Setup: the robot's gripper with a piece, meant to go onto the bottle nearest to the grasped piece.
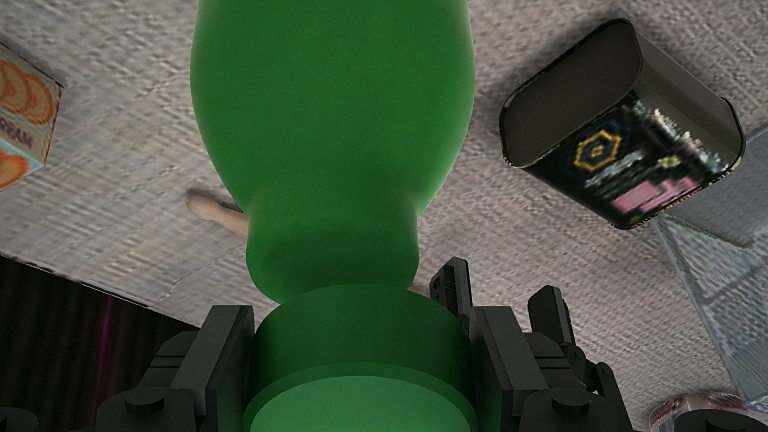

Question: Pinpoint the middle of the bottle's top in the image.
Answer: [333, 271]
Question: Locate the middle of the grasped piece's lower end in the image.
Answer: [361, 356]
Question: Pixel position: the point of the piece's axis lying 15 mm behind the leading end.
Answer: [360, 427]
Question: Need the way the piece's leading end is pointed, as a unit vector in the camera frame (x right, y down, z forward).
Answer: [0.00, -0.70, 0.72]
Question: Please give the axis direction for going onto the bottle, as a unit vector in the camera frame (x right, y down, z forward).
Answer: [-0.03, -0.80, 0.60]
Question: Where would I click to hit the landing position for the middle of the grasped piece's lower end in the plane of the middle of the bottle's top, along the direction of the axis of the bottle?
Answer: [360, 271]
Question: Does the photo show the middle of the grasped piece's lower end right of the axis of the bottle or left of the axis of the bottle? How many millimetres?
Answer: right, 5 mm
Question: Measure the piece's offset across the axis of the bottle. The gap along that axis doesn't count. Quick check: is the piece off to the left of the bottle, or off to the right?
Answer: It's off to the right.
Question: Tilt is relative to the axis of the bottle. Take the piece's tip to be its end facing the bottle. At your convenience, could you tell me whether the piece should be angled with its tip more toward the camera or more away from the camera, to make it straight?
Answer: Toward
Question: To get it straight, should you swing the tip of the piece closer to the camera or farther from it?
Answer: closer
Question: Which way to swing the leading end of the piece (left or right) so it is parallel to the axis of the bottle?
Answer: left
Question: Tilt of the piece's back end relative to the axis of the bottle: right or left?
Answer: left
